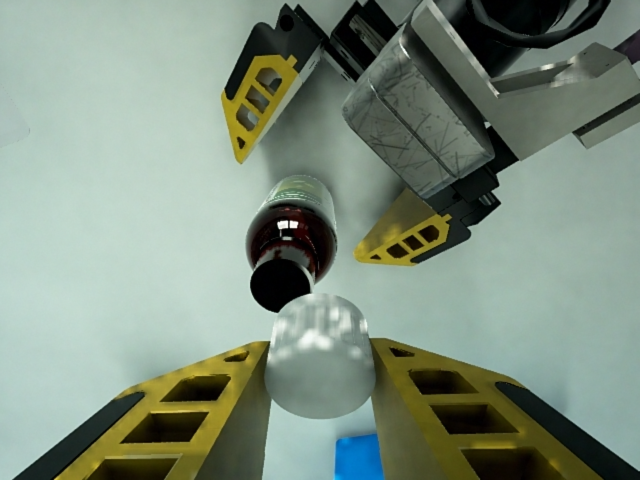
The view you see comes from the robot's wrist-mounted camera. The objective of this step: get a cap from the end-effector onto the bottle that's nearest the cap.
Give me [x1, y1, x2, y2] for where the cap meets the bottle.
[200, 210, 410, 420]
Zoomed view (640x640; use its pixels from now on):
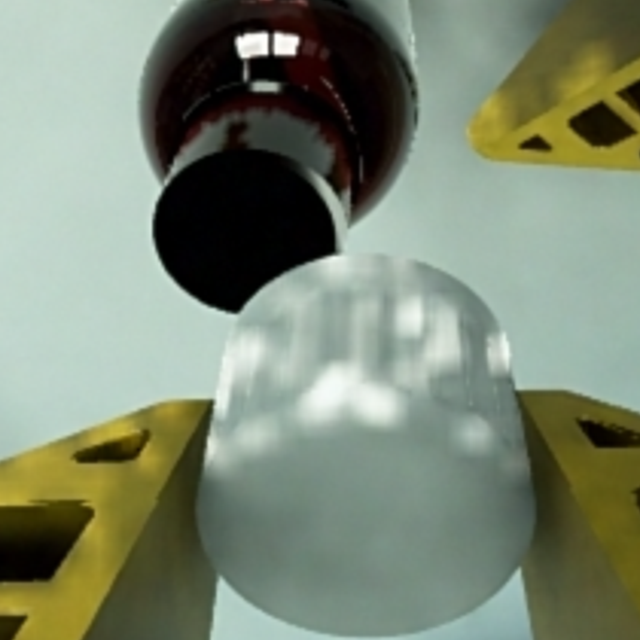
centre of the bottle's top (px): x=250, y=236
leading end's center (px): x=366, y=370
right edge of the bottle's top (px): x=348, y=246
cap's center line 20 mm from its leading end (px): x=365, y=536
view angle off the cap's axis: 42 degrees
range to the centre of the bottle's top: 12.0 cm
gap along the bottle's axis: 25.4 mm
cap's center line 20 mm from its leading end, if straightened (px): x=365, y=531
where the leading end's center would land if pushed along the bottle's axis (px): x=367, y=238
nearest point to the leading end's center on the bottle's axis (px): x=220, y=367
